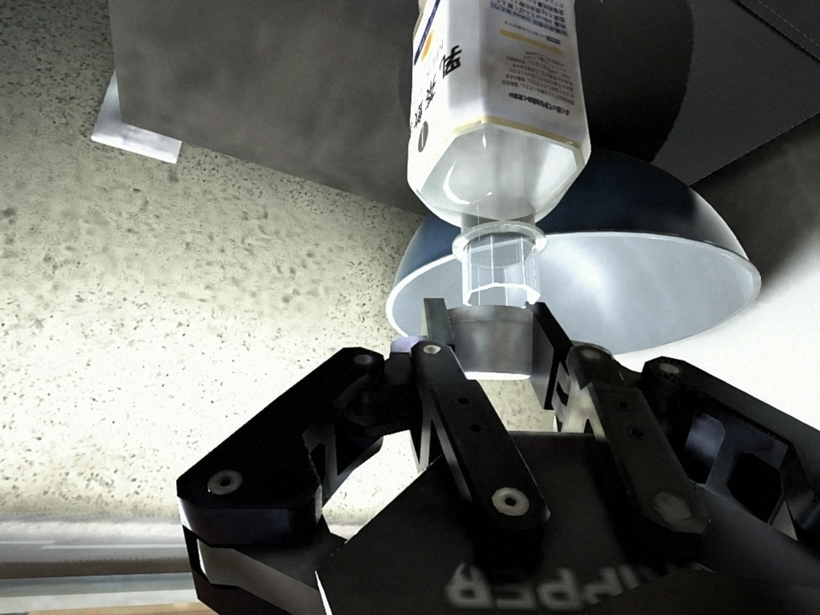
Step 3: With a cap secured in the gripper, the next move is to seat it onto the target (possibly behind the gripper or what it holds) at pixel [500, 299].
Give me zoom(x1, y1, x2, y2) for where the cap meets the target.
zoom(410, 260, 570, 420)
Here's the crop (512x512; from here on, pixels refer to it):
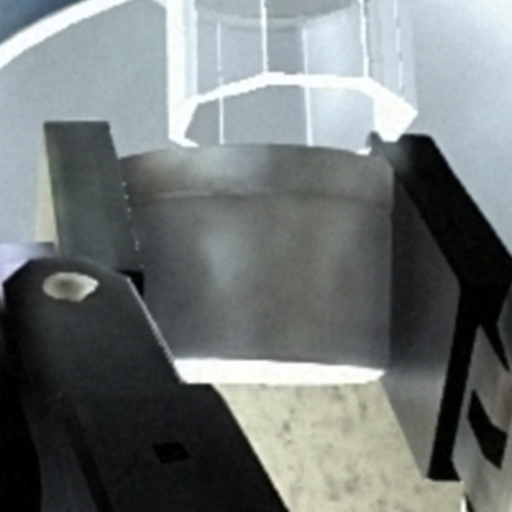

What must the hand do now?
Tilt the cap's rear end 10° toward the viewer, pivoting on its leading end. Shift the cap 5 mm to the right and 3 mm toward the viewer. Then guide it straight on.

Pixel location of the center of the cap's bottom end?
(244, 172)

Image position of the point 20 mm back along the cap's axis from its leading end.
(244, 358)

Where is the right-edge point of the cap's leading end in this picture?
(394, 171)

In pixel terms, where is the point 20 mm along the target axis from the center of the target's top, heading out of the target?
(296, 307)

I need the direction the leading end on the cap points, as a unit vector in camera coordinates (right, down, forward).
[0.03, -0.98, 0.20]

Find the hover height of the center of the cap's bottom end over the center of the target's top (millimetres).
4 mm

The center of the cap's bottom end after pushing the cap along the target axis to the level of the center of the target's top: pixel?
(243, 137)

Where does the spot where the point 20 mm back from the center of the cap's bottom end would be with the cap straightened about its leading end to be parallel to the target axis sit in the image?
(248, 353)
